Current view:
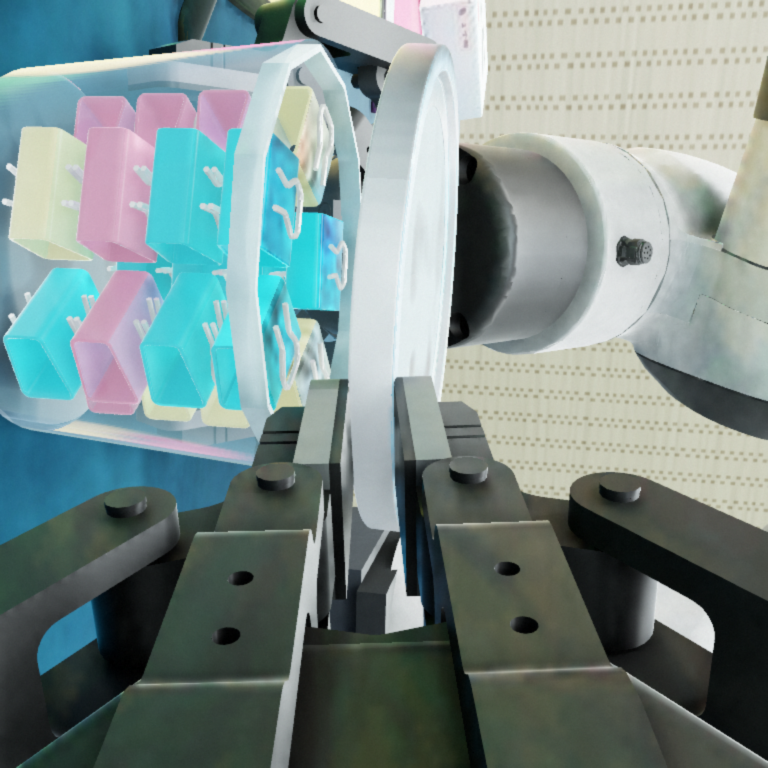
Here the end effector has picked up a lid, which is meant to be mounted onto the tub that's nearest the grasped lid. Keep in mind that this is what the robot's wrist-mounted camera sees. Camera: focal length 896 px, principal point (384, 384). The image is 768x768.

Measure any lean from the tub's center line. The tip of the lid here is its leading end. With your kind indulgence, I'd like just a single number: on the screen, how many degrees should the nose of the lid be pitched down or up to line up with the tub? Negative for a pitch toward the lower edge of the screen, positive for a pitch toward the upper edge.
-2°
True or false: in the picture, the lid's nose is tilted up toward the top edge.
True
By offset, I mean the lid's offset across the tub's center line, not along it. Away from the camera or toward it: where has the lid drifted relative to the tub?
Toward it
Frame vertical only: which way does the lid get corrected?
Toward the top
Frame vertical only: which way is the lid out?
Toward the bottom
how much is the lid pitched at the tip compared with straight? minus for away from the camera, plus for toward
+2°
